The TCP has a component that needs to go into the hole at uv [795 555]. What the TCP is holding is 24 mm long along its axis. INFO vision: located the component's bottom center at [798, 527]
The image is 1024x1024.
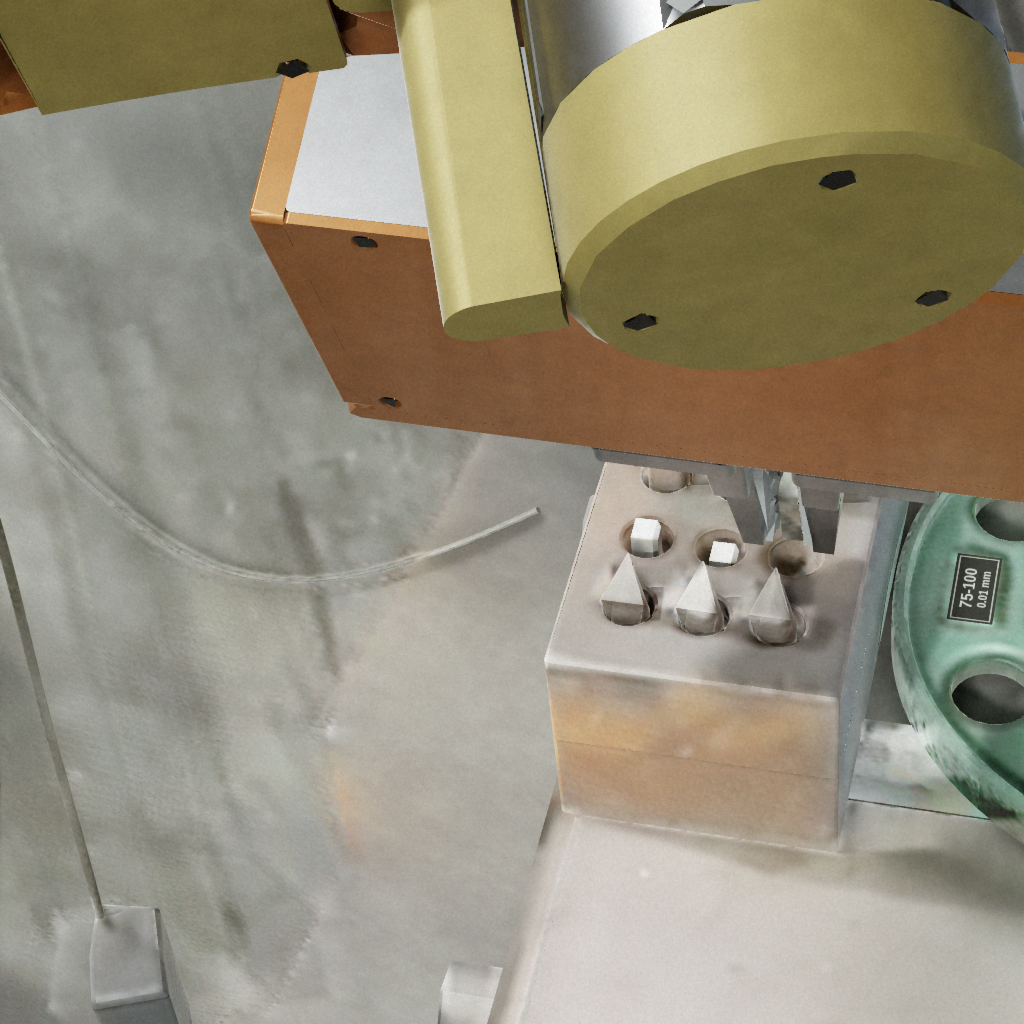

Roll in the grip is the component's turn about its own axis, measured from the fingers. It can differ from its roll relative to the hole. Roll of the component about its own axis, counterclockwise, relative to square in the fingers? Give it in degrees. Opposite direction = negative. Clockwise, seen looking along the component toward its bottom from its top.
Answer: +2
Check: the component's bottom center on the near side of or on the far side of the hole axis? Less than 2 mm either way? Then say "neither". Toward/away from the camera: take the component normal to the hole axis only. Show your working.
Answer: Bottom at [798, 527], hole at [795, 555]
Gap along the axis ≈ 15.8 mm
Pushed straight in, it lands at [798, 575]
Its miss has a component of 19.9 px to the near side
Scale that way ≈ 3.33 px/mm
Offset = 19.9 / 3.33 = 6.0 mm
=> near side
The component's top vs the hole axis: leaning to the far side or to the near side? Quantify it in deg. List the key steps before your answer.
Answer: If it were straight, the component would be seen about 43° from end-on
It's seen about 23° from end-on
Its top leans 43 - 23 = 20° to the near side, so its bottom points to the far side
=> 20° to the near side
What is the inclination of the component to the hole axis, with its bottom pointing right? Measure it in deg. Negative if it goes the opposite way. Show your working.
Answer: Bottom at [798, 527]
20 mm back along its center line: [794, 491]
If it were straight, that would be at [798, 464]
The difference has a component of 3.7 px left
At about 4.73 px/mm, that's 3.7 / 4.73 = 0.8 mm
Its top leans asin(0.8 / 20) = 2° that way, so its bottom points right
=> +2
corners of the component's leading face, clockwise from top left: [786, 513], [813, 516], [810, 541], [782, 538]
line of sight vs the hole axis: 42°
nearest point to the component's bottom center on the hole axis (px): [795, 507]
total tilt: 20°
